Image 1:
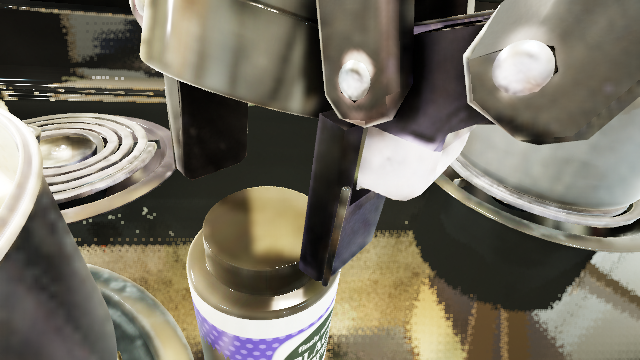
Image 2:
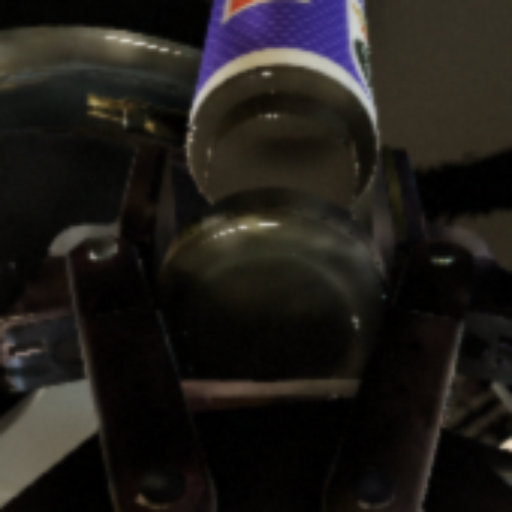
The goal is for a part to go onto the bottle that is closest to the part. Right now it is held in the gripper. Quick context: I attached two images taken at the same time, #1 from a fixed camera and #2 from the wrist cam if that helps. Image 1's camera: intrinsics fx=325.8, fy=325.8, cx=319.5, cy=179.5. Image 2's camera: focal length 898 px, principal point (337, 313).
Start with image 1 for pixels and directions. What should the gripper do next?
Swing the part's rear end 13 degrees to the left and 11 degrees toward the viewer, pivoting on its leading end. Move the part 2 mm to the right and 1 mm away from the viewer. Then slide it straight on.
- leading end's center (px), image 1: (258, 87)
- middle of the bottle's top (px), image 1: (267, 220)
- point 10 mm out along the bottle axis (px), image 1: (267, 191)
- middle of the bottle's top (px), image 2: (281, 181)
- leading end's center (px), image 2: (274, 296)
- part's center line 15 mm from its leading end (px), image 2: (272, 329)
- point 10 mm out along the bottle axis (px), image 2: (280, 206)
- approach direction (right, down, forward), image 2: [-0.03, -0.65, 0.76]
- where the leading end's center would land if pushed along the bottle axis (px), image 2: (278, 189)
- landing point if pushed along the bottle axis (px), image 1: (259, 222)
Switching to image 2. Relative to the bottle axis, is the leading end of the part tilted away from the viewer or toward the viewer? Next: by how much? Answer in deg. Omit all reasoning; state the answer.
away, 17 degrees
